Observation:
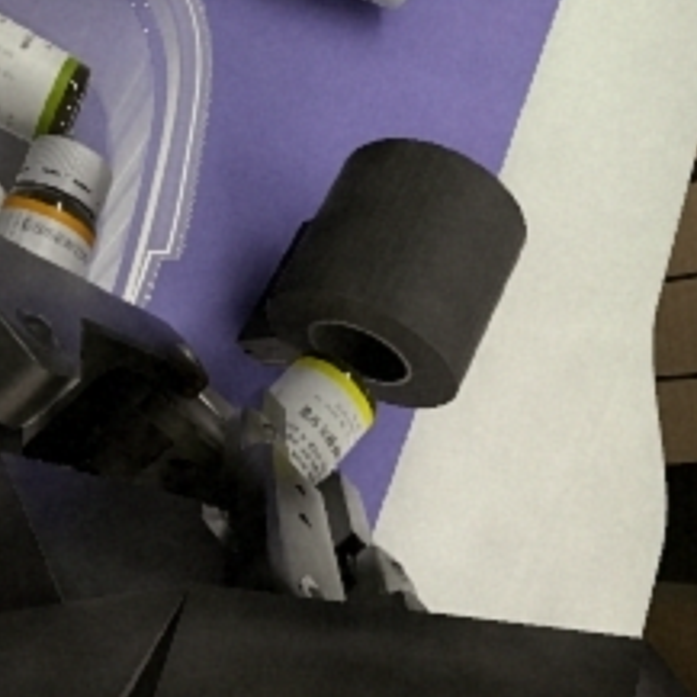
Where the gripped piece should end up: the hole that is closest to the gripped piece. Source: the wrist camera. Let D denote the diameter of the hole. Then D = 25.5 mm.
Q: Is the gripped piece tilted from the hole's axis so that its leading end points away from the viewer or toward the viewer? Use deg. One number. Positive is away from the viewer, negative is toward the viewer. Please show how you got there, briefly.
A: If it were straight, the gripped piece would be seen about 69° from end-on
It's seen about 61° from end-on
Its tail end leans 69 - 61 = 8° toward the viewer, so its leading end points away from the viewer
Answer: 8
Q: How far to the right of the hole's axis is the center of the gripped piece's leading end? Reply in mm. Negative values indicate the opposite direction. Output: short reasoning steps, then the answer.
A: Leading end at (340, 385), hole at (358, 353)
Gap along the axis ≈ 8.1 mm
Pushed straight in, it lands at (354, 358)
Its miss has a component of 2.1 px to the left
Scale that way ≈ 4.06 px/mm
Offset = 2.1 / 4.06 = 0.5 mm
Answer: -0.5
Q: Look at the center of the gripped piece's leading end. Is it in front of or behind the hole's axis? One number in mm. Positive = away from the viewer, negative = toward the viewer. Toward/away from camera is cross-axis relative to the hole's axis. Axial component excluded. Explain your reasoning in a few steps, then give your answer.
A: Leading end at (340, 385), hole at (358, 353)
Gap along the axis ≈ 8.1 mm
Pushed straight in, it lands at (354, 358)
Its miss has a component of 5.9 px away from the viewer
Scale that way ≈ 1.62 px/mm
Offset = 5.9 / 1.62 = 3.6 mm
Answer: 3.6
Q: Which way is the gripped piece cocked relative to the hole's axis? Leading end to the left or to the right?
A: right
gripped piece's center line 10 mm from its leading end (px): (315, 412)
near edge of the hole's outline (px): (368, 333)
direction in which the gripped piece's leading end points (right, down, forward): [0.62, -0.67, 0.40]
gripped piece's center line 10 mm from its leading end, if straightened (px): (322, 419)
